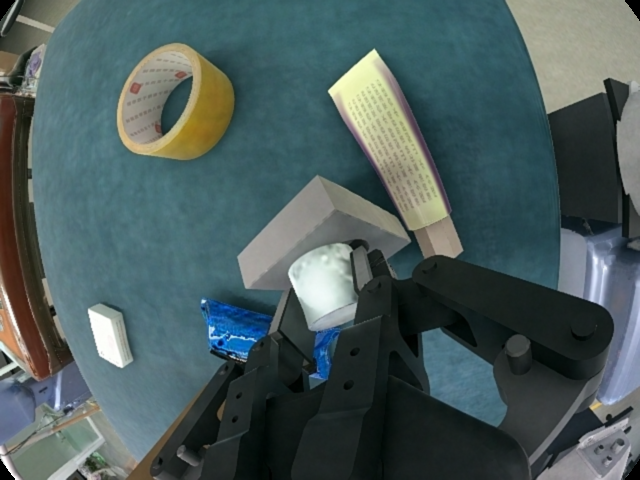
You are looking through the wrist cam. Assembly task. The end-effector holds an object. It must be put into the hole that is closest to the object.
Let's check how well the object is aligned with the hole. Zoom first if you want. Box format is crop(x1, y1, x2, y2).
crop(220, 190, 380, 350)
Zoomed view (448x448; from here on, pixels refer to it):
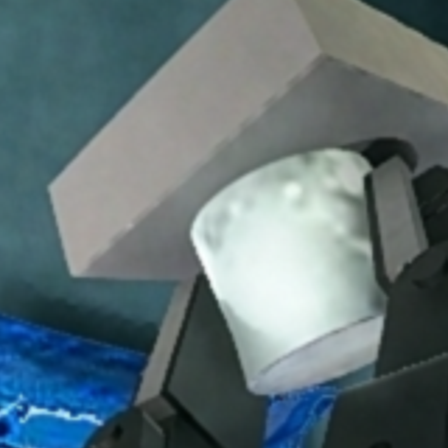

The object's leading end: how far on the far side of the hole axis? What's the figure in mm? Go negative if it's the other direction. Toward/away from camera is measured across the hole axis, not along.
-6

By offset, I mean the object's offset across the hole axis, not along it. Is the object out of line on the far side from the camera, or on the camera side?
On the camera side, 6 mm.

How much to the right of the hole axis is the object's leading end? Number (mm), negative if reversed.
-9

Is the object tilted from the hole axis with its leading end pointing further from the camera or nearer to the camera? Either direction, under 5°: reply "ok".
ok

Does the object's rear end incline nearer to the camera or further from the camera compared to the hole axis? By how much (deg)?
nearer, 1°
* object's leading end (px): [282, 204]
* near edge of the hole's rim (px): [318, 154]
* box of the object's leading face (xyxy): [190, 147, 369, 252]
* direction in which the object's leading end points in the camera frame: [-0.36, -0.80, 0.48]

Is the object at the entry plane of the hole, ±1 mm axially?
yes
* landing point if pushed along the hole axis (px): [281, 203]
